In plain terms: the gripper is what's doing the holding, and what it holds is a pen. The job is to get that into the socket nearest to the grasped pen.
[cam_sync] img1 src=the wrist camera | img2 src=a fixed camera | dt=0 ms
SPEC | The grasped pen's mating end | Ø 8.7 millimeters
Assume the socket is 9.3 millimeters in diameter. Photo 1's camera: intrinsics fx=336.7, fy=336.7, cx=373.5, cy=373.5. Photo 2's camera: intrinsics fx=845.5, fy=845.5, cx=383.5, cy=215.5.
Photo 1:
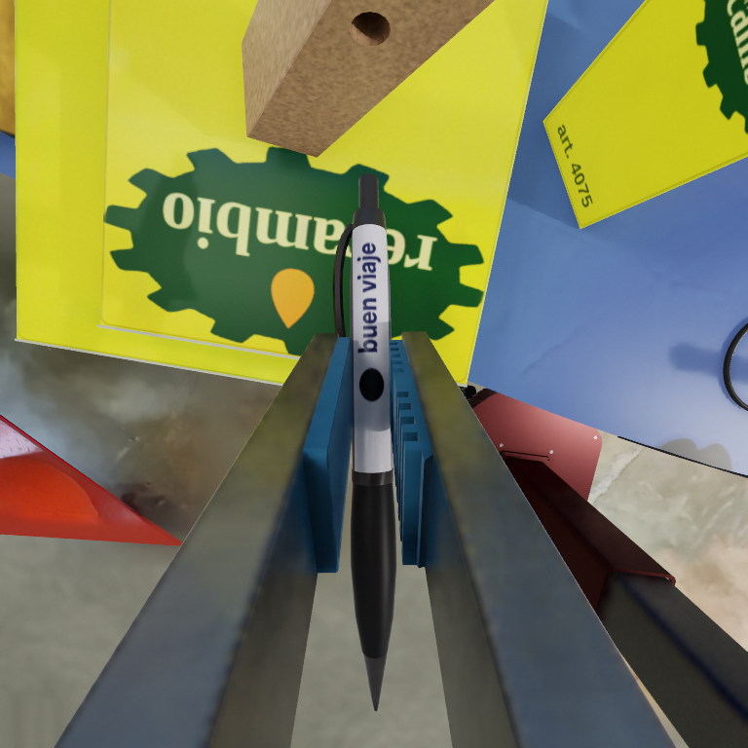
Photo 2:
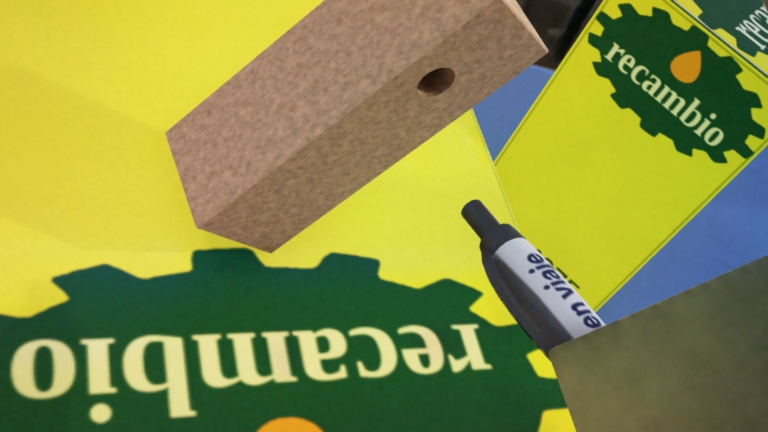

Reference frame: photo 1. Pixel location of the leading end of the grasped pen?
[368, 179]
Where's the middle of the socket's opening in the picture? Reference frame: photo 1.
[370, 30]
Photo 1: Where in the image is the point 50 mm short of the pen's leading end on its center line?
[371, 362]
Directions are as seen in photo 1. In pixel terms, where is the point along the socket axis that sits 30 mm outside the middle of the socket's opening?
[370, 170]
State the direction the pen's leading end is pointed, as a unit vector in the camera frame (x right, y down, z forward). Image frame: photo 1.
[-0.01, -1.00, 0.08]
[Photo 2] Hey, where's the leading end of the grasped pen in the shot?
[471, 208]
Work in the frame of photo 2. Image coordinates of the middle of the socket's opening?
[436, 82]
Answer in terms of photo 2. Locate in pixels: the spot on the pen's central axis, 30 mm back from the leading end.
[552, 305]
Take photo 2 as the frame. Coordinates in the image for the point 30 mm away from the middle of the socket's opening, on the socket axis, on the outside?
[493, 187]
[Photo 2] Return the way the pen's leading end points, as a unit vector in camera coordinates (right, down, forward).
[-0.46, -0.63, 0.63]
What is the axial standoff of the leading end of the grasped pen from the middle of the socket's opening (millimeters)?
29 mm
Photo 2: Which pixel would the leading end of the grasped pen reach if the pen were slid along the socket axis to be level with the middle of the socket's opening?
[419, 109]
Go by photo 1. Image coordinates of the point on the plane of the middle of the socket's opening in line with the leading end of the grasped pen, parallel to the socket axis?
[368, 58]
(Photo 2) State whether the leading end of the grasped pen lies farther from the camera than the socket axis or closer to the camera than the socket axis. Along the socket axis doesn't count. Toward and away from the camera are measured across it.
Farther
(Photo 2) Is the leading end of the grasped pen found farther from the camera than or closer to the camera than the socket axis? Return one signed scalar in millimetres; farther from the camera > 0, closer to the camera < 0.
+6
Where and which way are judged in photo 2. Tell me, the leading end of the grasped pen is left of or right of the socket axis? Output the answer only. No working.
Left
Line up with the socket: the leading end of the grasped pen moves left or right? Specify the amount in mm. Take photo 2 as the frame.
Right, 6 mm
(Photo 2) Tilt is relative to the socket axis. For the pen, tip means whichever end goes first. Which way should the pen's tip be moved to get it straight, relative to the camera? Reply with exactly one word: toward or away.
toward
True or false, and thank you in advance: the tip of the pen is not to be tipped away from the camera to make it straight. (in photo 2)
True
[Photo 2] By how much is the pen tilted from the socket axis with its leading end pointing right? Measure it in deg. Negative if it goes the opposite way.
-10
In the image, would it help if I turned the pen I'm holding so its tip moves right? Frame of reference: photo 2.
Yes
